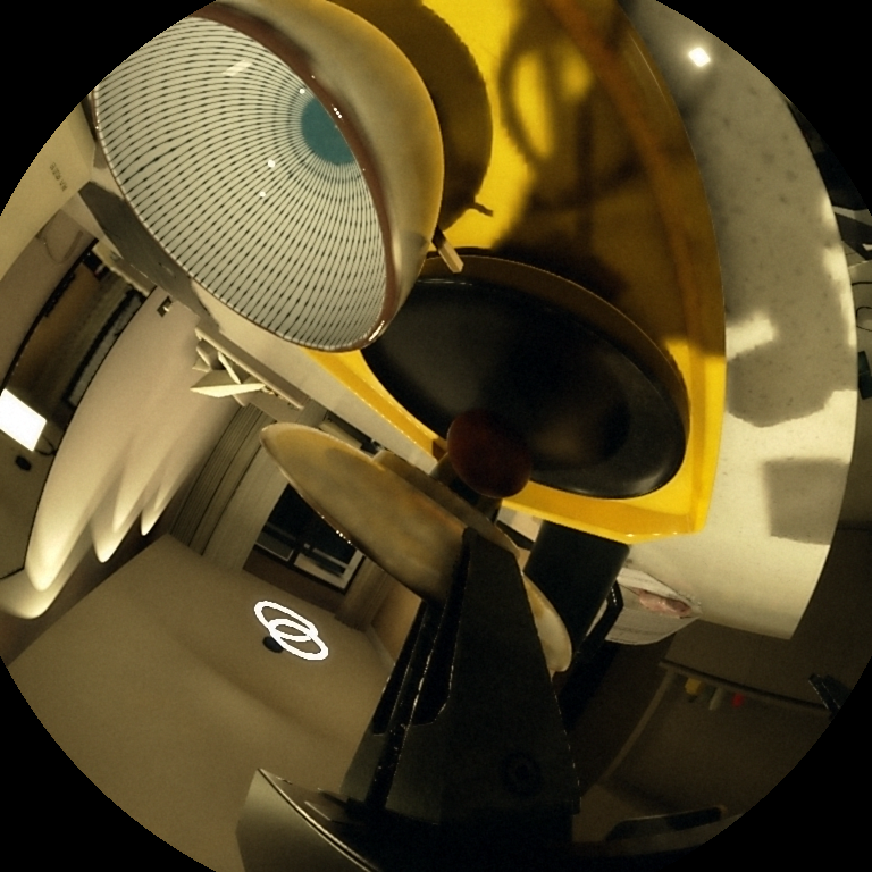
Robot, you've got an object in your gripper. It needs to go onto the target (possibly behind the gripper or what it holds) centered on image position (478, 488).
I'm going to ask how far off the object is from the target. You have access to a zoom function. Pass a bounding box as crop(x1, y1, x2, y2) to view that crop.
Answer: crop(350, 390, 630, 670)
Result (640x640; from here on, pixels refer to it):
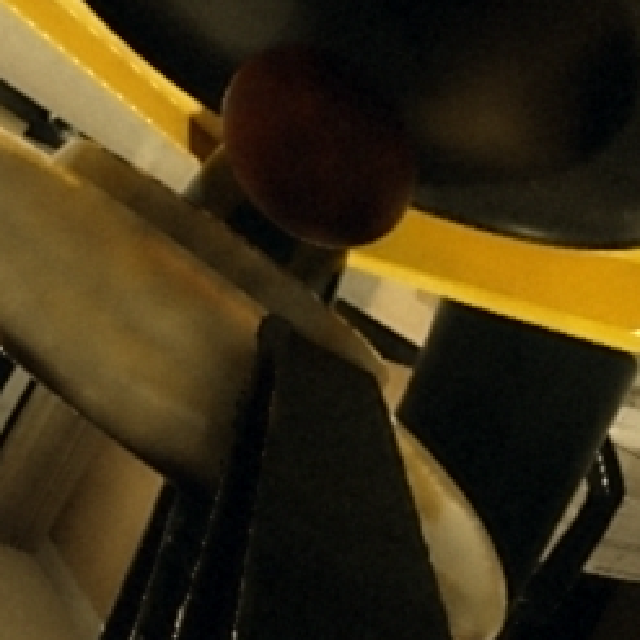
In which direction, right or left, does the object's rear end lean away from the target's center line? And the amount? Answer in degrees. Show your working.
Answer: Leading end at [229, 264]
30 mm back along its center line: [145, 372]
If it were straight, that would be at [164, 384]
The difference has a component of 23.1 px left
At about 4.62 px/mm, that's 23.1 / 4.62 = 5.0 mm
Its rear end leans asin(5.0 / 30) = 10° that way, so its leading end points right
=> 10° left
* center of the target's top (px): [293, 226]
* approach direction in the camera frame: [0.47, -0.84, 0.27]
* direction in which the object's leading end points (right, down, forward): [0.61, -0.75, 0.25]
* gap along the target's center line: 17.2 mm
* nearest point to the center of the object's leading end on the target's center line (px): [261, 289]
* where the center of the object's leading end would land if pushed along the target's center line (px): [265, 197]
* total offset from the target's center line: 17.9 mm
